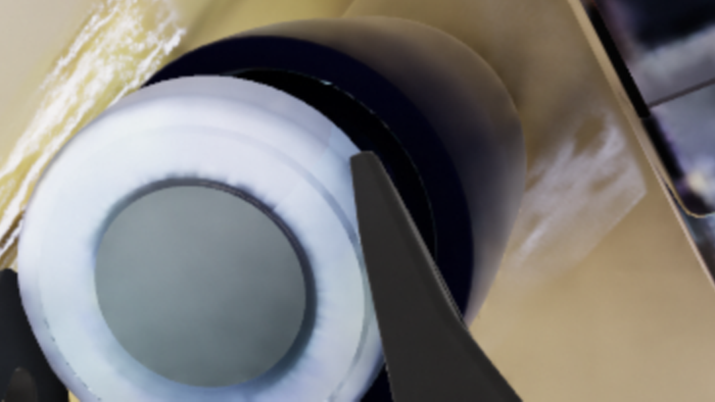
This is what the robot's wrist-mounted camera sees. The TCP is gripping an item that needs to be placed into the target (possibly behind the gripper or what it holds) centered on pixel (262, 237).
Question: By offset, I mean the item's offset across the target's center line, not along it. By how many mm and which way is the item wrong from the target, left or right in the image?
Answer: 3.0 mm left
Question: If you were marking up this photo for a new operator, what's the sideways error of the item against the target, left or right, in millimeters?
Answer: Left, 3.0 mm
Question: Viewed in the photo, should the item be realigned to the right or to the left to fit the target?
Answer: Right
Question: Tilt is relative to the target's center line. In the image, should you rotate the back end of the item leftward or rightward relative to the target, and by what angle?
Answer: Leftward, 11°
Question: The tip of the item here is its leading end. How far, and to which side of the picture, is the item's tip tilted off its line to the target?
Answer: 11° to the left
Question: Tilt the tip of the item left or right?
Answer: Right
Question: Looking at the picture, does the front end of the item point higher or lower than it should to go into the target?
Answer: higher
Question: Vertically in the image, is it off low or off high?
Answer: High
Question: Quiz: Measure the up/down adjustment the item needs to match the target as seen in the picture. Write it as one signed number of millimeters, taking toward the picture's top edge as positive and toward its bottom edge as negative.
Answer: -1.3 mm
